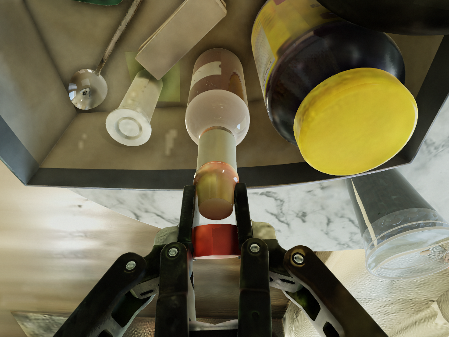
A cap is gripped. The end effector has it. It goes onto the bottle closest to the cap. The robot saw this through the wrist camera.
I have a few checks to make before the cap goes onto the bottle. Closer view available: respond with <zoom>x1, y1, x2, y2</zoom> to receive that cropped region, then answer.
<zoom>180, 170, 280, 270</zoom>
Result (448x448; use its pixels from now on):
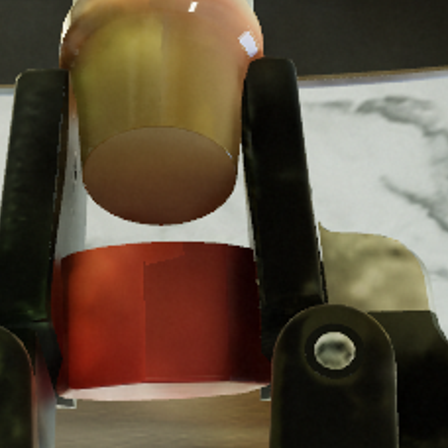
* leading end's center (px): x=159, y=260
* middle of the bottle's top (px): x=159, y=178
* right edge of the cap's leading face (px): x=261, y=256
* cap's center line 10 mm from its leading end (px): x=162, y=348
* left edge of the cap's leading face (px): x=56, y=263
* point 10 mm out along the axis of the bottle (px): x=158, y=248
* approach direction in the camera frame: [-0.01, -0.67, 0.75]
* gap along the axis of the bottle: 0.0066 m
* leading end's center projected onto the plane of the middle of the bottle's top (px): x=160, y=214

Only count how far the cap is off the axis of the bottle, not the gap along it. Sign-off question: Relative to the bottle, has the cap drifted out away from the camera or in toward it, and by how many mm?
Out away from the camera, 6.7 mm

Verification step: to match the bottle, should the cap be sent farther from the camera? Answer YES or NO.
NO

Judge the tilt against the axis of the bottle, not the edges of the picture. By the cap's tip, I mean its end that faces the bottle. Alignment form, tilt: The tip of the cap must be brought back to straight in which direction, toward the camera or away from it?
The tip must be brought back 27° away from the camera.

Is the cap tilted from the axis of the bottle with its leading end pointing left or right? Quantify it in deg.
3° left

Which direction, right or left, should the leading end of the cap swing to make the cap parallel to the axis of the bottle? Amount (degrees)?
3° right

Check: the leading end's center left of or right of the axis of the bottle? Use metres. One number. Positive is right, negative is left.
0.0002
